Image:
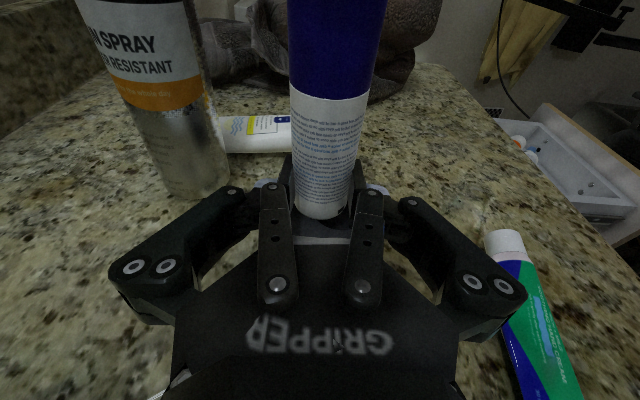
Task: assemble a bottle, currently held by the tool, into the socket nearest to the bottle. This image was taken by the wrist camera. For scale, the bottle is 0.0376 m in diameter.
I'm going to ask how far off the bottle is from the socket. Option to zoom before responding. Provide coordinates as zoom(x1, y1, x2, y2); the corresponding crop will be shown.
zoom(140, 0, 500, 360)
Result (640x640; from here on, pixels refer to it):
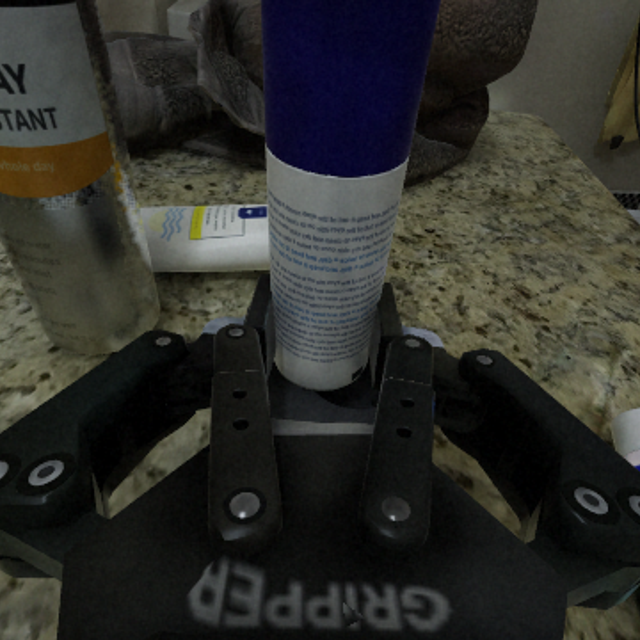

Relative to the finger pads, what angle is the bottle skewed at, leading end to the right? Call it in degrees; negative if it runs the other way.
0

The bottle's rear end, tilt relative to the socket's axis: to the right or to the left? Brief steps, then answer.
Leading end at [320, 357]
50 mm back along its center line: [328, 251]
If it were straight, that would be at [337, 252]
The difference has a component of 8.6 px to the left
At about 3.15 px/mm, that's 8.6 / 3.15 = 2.7 mm
Its rear end leans asin(2.7 / 50) = 3° that way, so its leading end points to the right
Answer: Left

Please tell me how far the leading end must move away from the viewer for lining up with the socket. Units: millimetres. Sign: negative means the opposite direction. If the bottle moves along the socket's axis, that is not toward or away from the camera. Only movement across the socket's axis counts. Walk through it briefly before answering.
Leading end at [320, 357], socket at [352, 368]
Gap along the axis ≈ 0.9 mm
Pushed straight in, it lands at [319, 359]
Its miss has a component of 2.2 px away from the viewer
Scale that way ≈ 1.85 px/mm
Offset = 2.2 / 1.85 = 1.2 mm
Answer: -1.2

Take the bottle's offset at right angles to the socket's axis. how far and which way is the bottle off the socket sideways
13.5 mm left

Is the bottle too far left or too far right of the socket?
left

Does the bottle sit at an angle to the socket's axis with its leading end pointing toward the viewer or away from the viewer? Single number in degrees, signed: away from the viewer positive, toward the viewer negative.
+1

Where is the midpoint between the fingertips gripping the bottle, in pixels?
[324, 302]

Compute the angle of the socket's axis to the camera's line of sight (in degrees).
42 degrees
